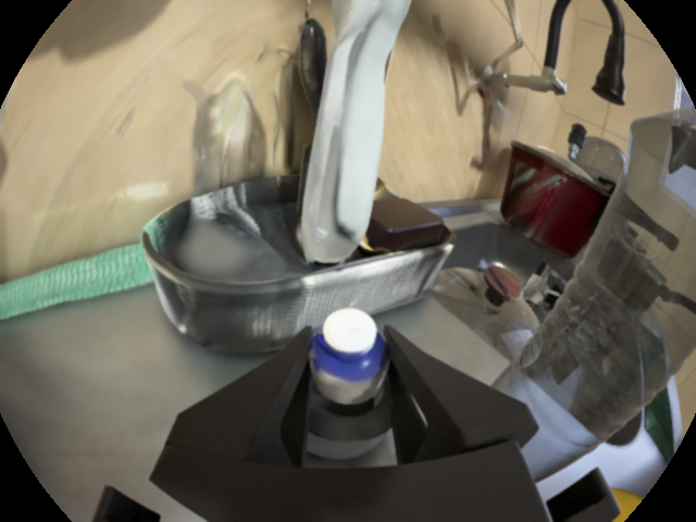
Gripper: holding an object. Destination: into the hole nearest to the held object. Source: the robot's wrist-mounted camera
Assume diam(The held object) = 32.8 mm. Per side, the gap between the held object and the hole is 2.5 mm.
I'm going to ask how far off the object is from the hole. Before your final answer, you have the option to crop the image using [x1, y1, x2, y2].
[260, 300, 420, 460]
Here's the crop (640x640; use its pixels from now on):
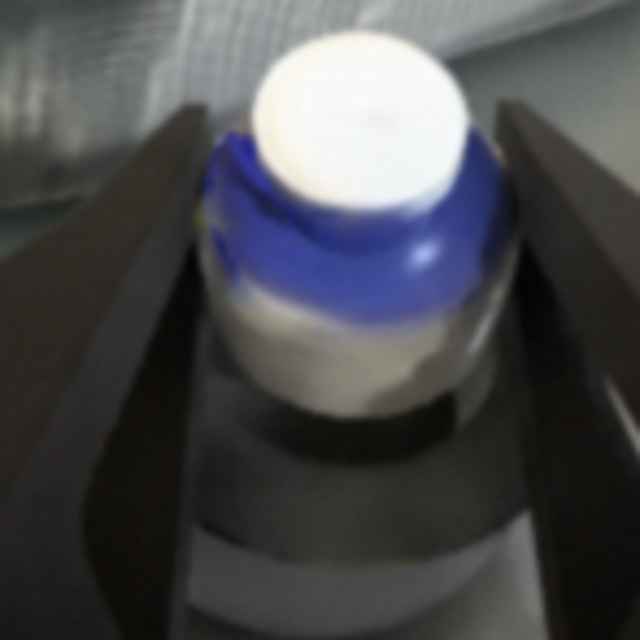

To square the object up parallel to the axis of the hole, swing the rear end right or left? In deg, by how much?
right, 5.9°

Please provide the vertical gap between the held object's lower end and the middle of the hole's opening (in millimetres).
9 mm

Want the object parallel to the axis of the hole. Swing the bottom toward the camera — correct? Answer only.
yes

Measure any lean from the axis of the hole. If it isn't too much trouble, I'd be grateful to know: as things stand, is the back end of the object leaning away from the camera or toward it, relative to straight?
Toward

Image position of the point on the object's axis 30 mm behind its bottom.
[365, 135]

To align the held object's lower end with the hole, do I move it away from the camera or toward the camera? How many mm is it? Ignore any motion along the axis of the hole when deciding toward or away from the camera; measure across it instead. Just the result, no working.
0 mm

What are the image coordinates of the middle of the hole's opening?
[343, 322]

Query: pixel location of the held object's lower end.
[355, 282]

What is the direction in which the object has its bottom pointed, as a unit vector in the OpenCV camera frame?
[-0.02, 0.76, 0.65]

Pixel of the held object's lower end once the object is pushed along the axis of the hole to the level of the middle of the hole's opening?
[342, 324]

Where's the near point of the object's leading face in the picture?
[315, 413]

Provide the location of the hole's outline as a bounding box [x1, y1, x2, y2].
[183, 198, 498, 465]

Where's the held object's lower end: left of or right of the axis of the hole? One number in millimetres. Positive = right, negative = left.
0

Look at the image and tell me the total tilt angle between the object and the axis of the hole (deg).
11.1°
